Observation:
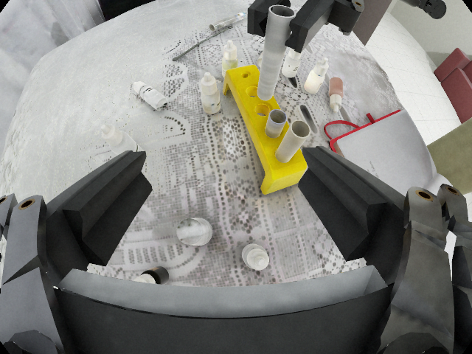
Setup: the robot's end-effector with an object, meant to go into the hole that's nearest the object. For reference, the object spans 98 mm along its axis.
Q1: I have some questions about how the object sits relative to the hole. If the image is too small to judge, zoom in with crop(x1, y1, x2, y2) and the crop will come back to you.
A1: crop(210, 30, 310, 130)
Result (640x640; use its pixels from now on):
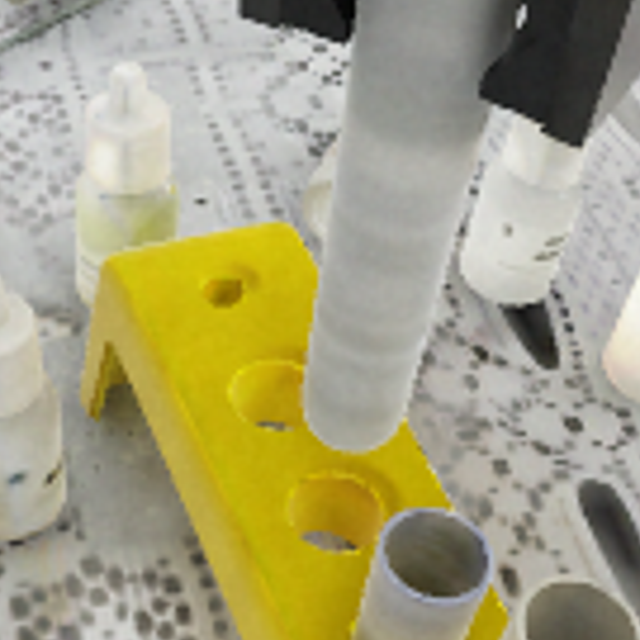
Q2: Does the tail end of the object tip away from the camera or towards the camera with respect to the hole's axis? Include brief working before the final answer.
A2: Lower end at [348, 423]
50 mm back along its center line: [397, 197]
If it were straight, that would be at [404, 182]
The difference has a component of 15.8 px towards the camera
At about 4.78 px/mm, that's 15.8 / 4.78 = 3.3 mm
Its tail end leans asin(3.3 / 50) = 4° that way, so its lower end points away from the camera
Final answer: Towards
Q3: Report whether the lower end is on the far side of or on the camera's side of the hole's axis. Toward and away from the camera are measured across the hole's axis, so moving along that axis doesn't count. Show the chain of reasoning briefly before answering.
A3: Lower end at [348, 423], hole at [336, 511]
Gap along the axis ≈ 19.7 mm
Pushed straight in, it lands at [331, 496]
Its miss has a component of 14.0 px away from the camera
Scale that way ≈ 4.69 px/mm
Offset = 14.0 / 4.69 = 3.0 mm
Final answer: Far side
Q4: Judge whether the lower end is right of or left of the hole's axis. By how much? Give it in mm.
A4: Left, 1.4 mm
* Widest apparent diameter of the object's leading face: 85 px
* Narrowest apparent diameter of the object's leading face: 66 px
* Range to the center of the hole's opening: 21.6 cm
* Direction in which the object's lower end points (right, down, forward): [0.00, 0.21, 0.98]
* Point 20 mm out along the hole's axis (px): [354, 438]
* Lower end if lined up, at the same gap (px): [354, 439]
